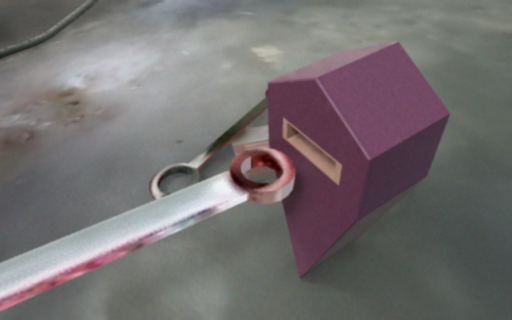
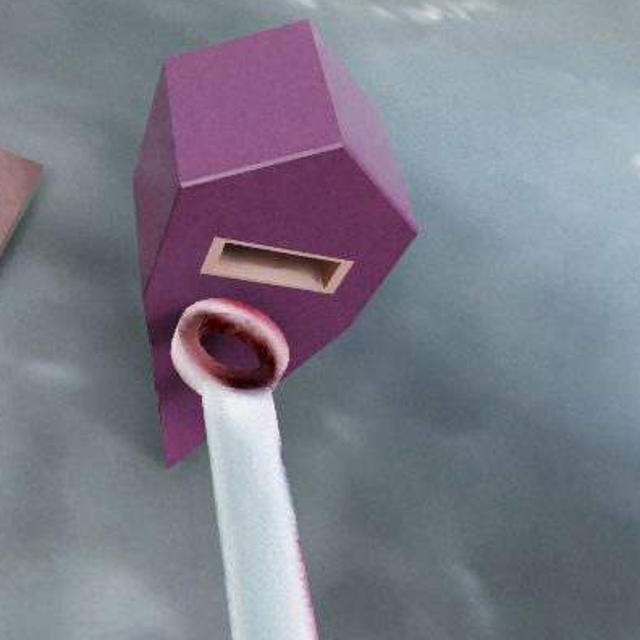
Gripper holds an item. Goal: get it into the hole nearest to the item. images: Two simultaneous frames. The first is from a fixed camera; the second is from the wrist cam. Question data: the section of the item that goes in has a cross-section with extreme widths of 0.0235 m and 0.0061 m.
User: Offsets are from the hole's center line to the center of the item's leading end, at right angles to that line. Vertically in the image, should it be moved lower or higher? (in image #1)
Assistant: Higher
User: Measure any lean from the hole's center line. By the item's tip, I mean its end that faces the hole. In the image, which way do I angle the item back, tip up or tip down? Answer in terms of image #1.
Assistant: Tip up
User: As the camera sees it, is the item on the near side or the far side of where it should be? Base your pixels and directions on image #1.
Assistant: the far side
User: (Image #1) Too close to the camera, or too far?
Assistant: Too far.
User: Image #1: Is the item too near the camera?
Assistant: No
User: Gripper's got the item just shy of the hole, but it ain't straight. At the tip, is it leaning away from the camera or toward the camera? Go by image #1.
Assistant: Away
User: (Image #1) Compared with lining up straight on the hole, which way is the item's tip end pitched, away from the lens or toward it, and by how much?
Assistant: Away from the lens, 3°
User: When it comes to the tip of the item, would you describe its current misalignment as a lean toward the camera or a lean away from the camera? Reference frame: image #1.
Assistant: Away
